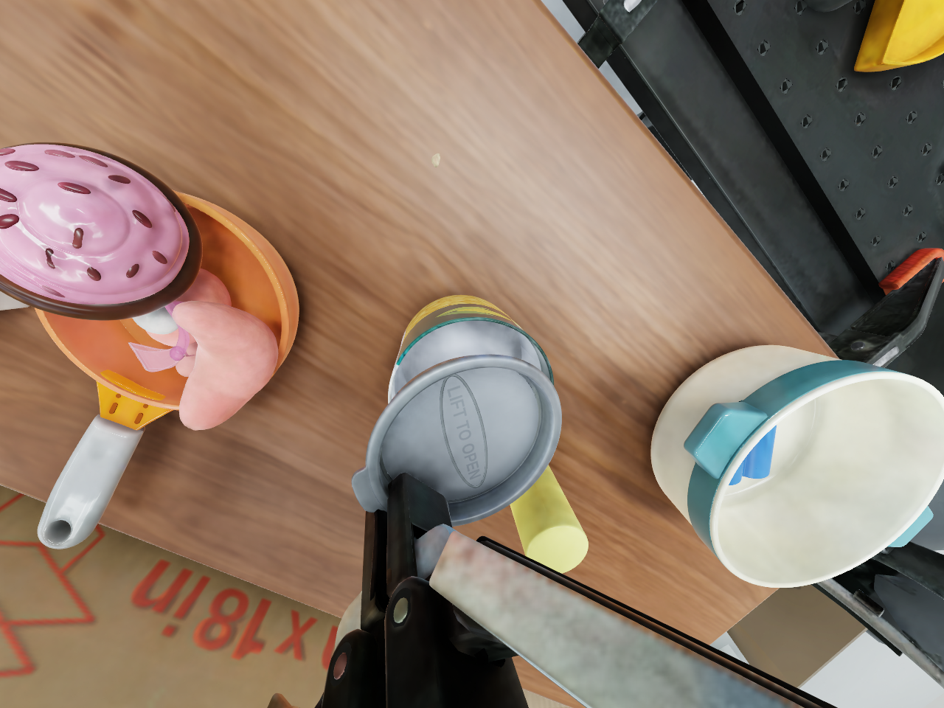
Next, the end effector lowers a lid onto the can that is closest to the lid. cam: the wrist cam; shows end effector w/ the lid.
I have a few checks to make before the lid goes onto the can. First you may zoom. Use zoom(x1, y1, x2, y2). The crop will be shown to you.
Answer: zoom(310, 220, 670, 580)
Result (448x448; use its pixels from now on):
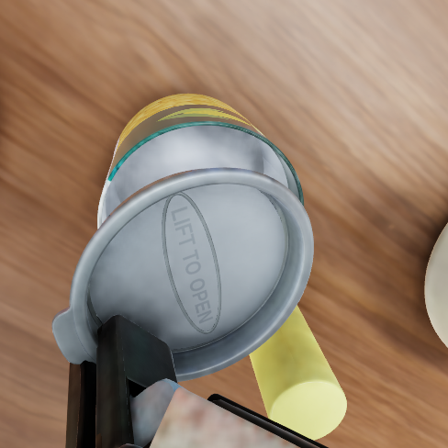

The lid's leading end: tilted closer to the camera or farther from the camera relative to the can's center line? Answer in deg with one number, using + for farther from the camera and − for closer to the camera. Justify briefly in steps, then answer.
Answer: If it were straight, the lid would be seen about 32° from end-on
It's seen about 40° from end-on
Its back end leans 40 - 32 = 8° farther from the camera, so its leading end points closer to the camera
Answer: -8

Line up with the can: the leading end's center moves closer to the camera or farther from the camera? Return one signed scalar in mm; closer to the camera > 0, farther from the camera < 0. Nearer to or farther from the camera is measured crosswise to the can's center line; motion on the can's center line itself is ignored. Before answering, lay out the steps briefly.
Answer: Leading end at (193, 266), can at (203, 222)
Gap along the axis ≈ 16.4 mm
Pushed straight on, it lands at (188, 238)
Its miss has a component of 12.1 px farther from the camera
Scale that way ≈ 2.87 px/mm
Offset = 12.1 / 2.87 = 4.2 mm
Answer: +4.2

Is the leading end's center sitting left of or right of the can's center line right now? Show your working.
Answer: Leading end at (193, 266), can at (203, 222)
Gap along the axis ≈ 16.4 mm
Pushed straight on, it lands at (188, 238)
Its miss has a component of 18.5 px left
Scale that way ≈ 3.2 px/mm
Offset = 18.5 / 3.2 = 5.8 mm
Answer: left

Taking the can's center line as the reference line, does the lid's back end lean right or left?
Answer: right

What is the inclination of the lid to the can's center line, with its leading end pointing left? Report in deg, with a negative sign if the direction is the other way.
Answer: +11

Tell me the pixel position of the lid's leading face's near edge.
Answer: (173, 170)

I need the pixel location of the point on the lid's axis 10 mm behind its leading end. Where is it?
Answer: (205, 289)

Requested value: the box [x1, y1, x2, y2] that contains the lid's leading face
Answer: [81, 166, 288, 352]

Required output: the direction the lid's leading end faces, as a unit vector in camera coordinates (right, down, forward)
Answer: [-0.32, -0.38, 0.87]

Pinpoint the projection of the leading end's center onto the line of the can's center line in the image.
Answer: (210, 248)

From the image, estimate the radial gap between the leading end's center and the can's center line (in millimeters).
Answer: 7.2
